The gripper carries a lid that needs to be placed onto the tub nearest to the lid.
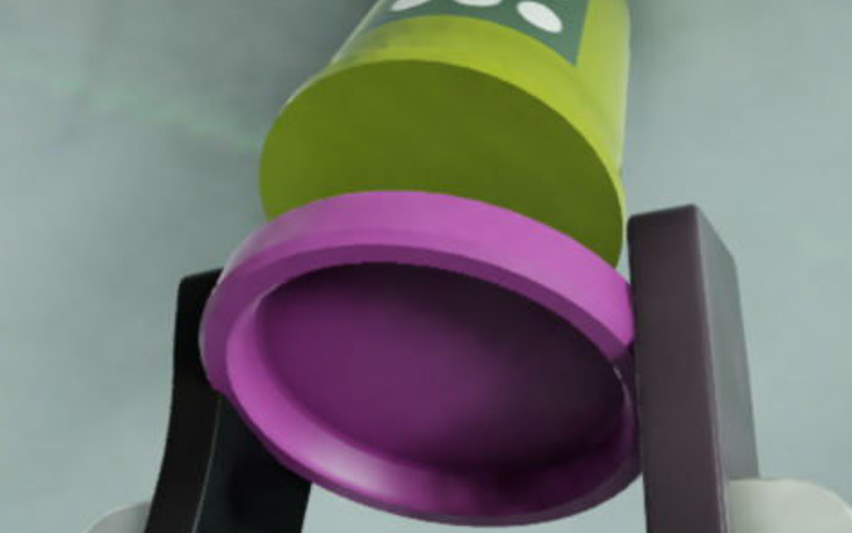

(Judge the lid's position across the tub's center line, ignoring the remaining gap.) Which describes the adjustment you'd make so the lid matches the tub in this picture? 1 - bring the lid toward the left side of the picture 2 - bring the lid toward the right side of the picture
1
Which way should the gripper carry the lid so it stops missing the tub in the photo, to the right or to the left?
It should carry it to the left.
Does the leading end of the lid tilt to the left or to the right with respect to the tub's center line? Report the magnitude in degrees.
Left, 2°
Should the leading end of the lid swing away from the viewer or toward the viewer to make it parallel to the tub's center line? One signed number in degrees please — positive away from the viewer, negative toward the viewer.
4
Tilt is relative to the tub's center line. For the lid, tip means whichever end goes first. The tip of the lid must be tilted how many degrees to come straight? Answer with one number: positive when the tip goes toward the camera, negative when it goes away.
-4°
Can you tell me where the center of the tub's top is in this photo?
(437, 218)
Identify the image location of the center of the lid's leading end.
(441, 356)
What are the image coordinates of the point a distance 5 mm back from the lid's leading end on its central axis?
(431, 393)
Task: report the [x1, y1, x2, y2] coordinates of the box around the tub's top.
[259, 60, 623, 346]
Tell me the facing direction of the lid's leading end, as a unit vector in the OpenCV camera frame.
[0.16, -0.67, 0.73]
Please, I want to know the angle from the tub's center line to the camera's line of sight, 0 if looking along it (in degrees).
43°
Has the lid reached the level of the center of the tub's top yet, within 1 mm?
No
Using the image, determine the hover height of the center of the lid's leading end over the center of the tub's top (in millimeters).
22 mm
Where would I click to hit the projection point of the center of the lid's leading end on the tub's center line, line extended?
(393, 347)
